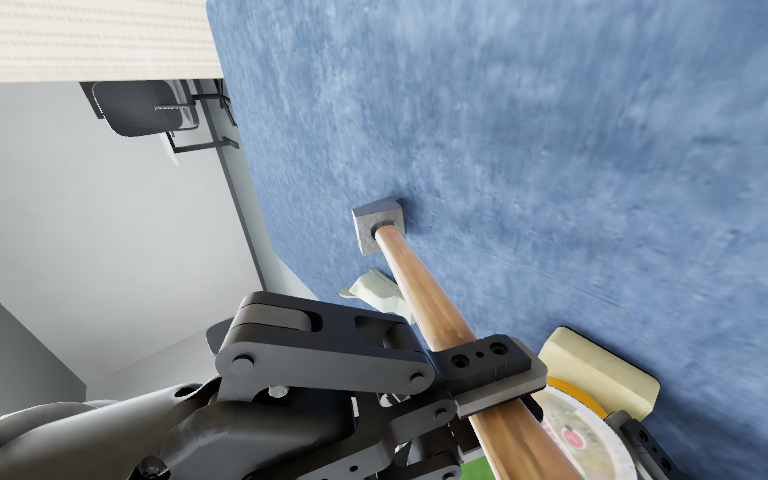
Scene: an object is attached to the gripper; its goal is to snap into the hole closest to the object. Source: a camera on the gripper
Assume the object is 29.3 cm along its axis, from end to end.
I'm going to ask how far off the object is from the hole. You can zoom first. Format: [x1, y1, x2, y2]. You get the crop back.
[340, 180, 440, 280]
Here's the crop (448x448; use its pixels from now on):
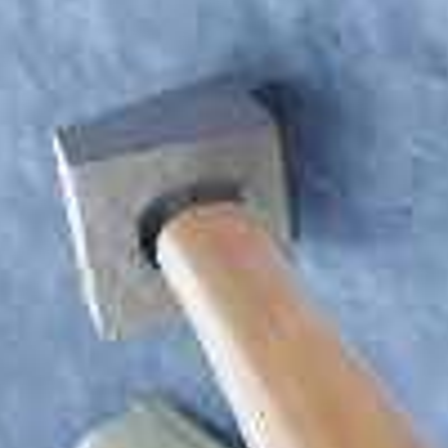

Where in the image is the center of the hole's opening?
(198, 228)

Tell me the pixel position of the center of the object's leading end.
(209, 241)

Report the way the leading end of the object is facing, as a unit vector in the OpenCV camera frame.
[-0.18, -0.34, 0.92]

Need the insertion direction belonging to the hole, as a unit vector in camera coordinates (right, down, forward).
[-0.22, -0.35, 0.91]

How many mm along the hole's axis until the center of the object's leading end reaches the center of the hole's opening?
Can't tell exactly from this far: roughly 0 to 29 mm. A closer look would settle it.

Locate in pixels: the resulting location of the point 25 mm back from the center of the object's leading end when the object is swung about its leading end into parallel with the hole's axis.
(234, 278)

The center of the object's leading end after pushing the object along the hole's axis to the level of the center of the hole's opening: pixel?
(194, 219)

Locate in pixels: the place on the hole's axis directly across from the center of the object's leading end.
(213, 250)

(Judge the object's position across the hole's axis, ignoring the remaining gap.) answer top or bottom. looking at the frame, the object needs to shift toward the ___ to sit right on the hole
bottom

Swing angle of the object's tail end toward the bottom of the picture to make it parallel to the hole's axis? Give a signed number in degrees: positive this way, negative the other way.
1

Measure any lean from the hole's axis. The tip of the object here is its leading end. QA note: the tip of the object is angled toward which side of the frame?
Right
